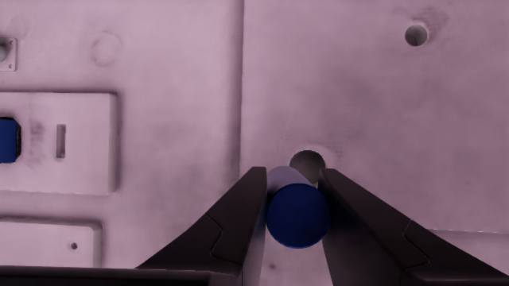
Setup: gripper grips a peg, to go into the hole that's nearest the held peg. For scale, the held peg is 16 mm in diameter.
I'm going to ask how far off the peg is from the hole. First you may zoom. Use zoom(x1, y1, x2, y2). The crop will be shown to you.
zoom(180, 100, 340, 260)
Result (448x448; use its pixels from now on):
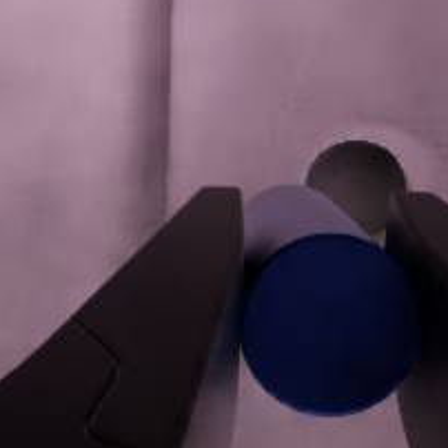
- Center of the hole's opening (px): (356, 194)
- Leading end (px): (289, 244)
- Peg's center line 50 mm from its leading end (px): (330, 326)
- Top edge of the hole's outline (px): (356, 139)
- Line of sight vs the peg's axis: 9°
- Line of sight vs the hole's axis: 4°
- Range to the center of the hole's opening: 17.1 cm
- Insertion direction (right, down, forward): [0.12, 0.00, 0.99]
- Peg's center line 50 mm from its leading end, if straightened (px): (261, 312)
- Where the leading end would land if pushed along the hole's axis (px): (297, 223)
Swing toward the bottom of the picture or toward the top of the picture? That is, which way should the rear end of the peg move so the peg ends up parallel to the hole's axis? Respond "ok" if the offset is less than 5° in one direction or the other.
ok
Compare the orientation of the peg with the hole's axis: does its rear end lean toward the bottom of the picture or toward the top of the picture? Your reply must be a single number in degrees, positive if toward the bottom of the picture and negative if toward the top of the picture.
1
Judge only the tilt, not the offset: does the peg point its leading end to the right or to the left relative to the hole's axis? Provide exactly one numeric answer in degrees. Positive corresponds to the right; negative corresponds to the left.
-7
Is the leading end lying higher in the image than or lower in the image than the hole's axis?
Lower
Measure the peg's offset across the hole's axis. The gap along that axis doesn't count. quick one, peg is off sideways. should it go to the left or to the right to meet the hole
to the right
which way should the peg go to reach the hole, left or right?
right
